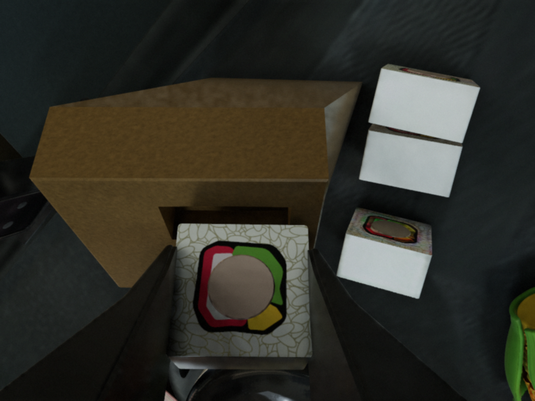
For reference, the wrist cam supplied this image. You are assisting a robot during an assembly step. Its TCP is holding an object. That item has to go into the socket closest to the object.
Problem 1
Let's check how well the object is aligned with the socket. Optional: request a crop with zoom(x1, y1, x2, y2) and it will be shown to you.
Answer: zoom(100, 121, 380, 401)
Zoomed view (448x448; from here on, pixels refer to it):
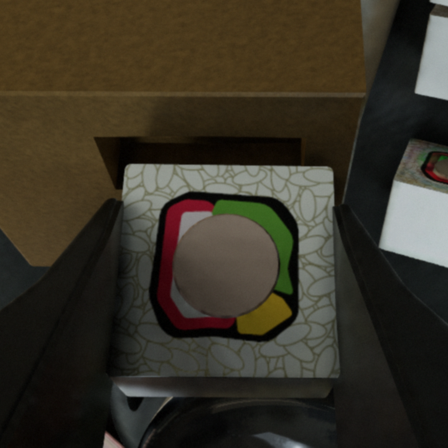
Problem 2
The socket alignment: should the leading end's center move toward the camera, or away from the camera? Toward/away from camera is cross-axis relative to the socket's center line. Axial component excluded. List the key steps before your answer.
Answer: Leading end at (230,188), socket at (204,165)
Gap along the axis ≈ 5.4 mm
Pushed straight in, it lands at (231,162)
Its miss has a component of 4.1 px toward the camera
Scale that way ≈ 2.29 px/mm
Offset = 4.1 / 2.29 = 1.8 mm
=> away
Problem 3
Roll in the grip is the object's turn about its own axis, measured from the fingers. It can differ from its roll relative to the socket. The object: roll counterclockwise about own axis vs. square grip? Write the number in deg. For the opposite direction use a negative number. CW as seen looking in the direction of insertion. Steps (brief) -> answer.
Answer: Across its leading end, its midline runs from (133,186) to (327,189)
Square in the fingers, that would run from (132,185) to (327,190)
So it's rolled about 1° counterclockwise
=> 1
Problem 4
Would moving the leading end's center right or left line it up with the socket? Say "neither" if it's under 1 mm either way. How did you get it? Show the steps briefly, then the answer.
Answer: Leading end at (230,188), socket at (204,165)
Gap along the axis ≈ 5.4 mm
Pushed straight in, it lands at (231,162)
Its miss has a component of 26.9 px right
Scale that way ≈ 5.18 px/mm
Offset = 26.9 / 5.18 = 5.2 mm
=> left
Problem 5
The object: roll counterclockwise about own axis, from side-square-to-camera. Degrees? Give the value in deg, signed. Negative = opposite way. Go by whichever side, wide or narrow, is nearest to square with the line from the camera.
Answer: 2
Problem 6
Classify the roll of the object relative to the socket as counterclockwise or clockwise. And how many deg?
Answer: clockwise, 1 degree
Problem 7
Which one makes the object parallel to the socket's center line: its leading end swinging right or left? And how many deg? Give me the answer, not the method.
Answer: 0 degrees
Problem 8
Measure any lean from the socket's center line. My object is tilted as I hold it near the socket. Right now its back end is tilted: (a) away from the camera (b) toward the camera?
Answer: a
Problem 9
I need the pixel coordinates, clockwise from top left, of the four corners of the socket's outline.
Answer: (92,135), (306,136), (301,191), (115,190)
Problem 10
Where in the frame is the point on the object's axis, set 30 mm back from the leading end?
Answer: (225,349)
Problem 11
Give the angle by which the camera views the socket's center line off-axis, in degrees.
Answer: 64 degrees
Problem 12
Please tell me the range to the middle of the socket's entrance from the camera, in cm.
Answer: 15.1 cm
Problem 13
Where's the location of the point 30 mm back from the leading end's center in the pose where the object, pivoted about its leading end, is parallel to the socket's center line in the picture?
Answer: (225,348)
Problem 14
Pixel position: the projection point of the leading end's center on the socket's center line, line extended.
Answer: (203,190)
